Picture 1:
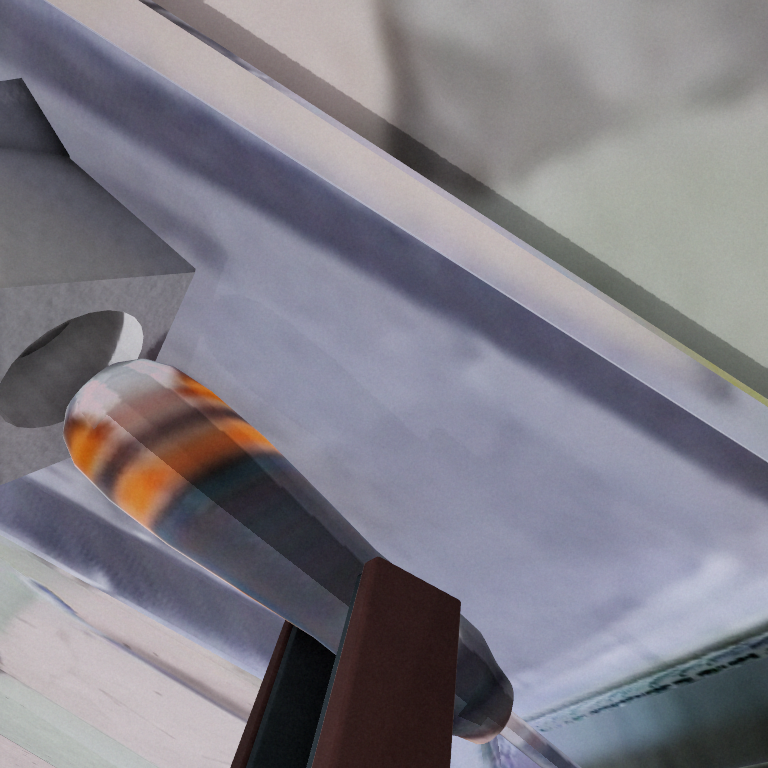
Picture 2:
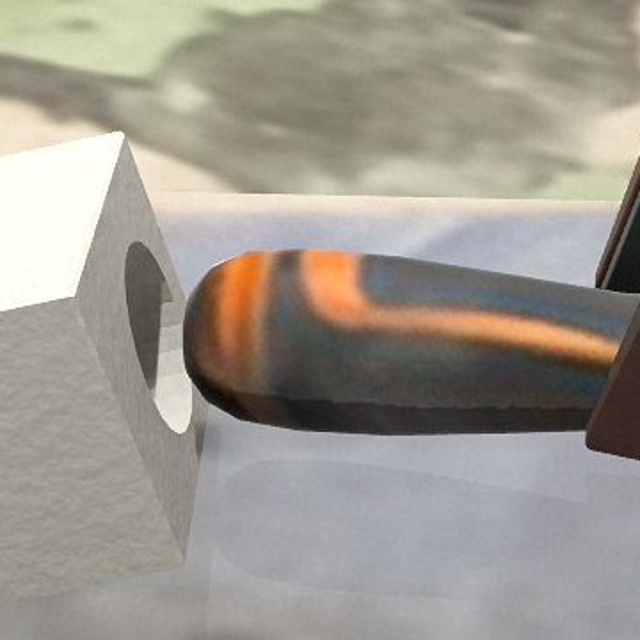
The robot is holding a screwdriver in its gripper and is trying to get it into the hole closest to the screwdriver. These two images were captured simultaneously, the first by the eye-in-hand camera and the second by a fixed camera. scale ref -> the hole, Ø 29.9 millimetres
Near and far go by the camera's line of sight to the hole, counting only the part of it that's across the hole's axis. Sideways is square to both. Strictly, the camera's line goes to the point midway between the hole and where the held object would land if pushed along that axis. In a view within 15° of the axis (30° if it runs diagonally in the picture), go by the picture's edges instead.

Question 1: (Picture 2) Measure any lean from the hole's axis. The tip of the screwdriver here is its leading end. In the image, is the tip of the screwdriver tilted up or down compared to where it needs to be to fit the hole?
up
